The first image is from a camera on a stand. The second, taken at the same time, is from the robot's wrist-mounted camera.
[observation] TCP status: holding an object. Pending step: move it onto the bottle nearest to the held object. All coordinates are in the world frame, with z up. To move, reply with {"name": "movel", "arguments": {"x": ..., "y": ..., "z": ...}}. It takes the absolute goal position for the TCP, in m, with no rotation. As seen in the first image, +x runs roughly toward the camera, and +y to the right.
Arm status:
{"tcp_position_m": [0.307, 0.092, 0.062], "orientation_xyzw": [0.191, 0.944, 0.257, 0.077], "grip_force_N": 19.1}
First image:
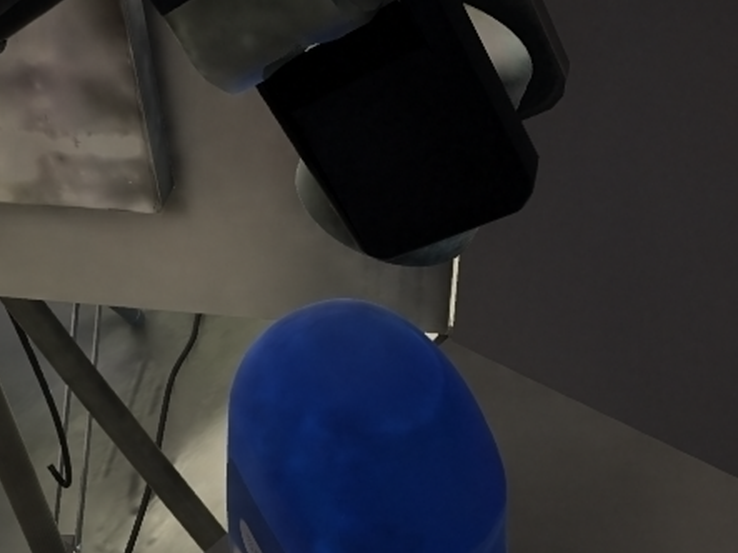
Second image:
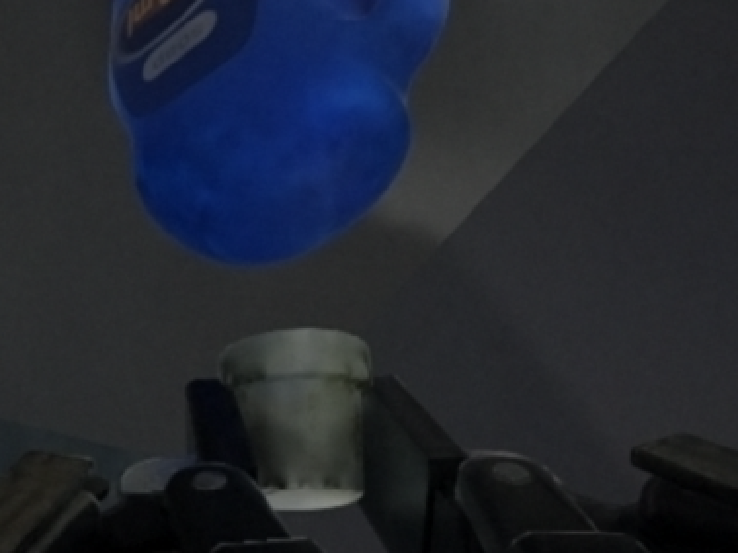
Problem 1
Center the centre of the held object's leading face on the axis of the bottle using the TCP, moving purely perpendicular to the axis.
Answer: {"name": "movel", "arguments": {"x": 0.304, "y": 0.088, "z": 0.062}}
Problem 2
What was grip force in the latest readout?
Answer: 19.1 N
